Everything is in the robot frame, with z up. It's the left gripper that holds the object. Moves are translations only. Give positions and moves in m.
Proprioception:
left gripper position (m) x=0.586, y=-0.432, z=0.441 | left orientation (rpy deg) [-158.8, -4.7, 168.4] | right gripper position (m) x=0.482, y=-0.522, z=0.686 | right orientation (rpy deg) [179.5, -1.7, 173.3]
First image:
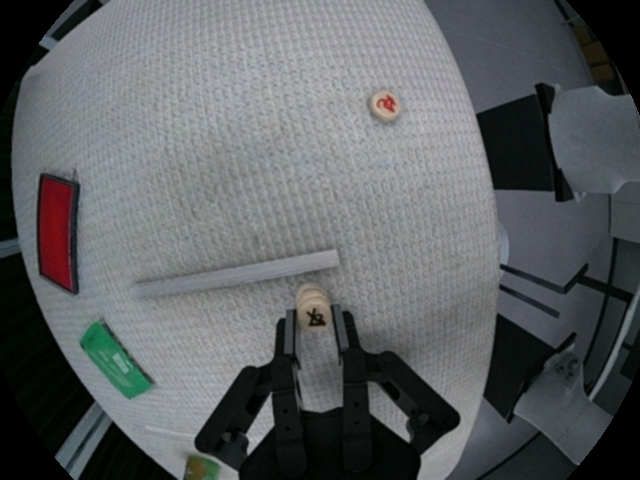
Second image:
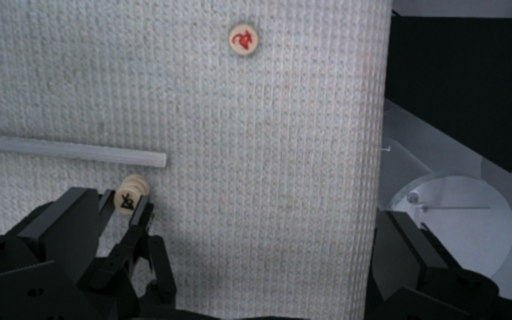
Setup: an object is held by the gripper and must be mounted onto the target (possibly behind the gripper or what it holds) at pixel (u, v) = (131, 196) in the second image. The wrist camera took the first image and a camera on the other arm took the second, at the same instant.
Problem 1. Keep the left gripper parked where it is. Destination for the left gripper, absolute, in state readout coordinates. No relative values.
x=0.586, y=-0.432, z=0.441
